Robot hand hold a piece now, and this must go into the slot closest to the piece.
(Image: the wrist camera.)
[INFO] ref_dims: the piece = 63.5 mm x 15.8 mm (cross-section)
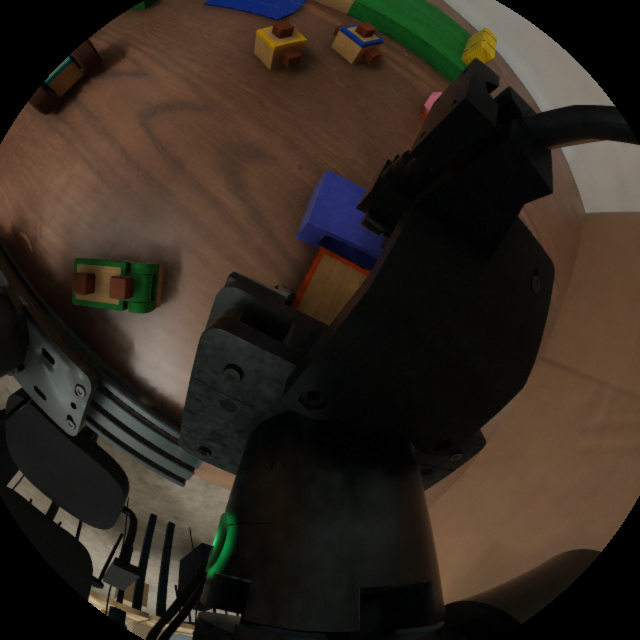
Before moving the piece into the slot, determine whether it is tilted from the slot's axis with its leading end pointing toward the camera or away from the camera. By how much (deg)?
1° toward
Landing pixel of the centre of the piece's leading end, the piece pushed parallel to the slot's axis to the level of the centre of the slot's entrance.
(363, 259)
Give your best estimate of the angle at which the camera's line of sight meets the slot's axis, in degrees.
66
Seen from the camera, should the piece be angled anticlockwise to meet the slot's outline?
No
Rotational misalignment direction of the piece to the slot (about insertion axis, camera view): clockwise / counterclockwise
counterclockwise
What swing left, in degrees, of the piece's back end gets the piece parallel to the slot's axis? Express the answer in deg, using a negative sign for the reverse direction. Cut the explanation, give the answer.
-9
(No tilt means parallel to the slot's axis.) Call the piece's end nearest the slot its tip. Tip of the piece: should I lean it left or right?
Left.
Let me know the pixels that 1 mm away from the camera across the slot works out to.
0.6
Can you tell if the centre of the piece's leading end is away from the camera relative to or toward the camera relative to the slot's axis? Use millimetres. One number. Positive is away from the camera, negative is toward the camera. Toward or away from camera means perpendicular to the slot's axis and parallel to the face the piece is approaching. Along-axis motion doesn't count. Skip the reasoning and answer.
2
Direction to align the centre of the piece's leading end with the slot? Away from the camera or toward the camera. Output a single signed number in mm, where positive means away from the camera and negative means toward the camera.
-2
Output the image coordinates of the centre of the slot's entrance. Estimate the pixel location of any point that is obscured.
(363, 258)
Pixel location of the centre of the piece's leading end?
(360, 270)
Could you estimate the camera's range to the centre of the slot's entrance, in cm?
17.5 cm
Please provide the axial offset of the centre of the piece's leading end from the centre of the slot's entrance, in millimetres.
8
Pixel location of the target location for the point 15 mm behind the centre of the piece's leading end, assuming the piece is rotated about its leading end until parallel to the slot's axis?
(355, 290)
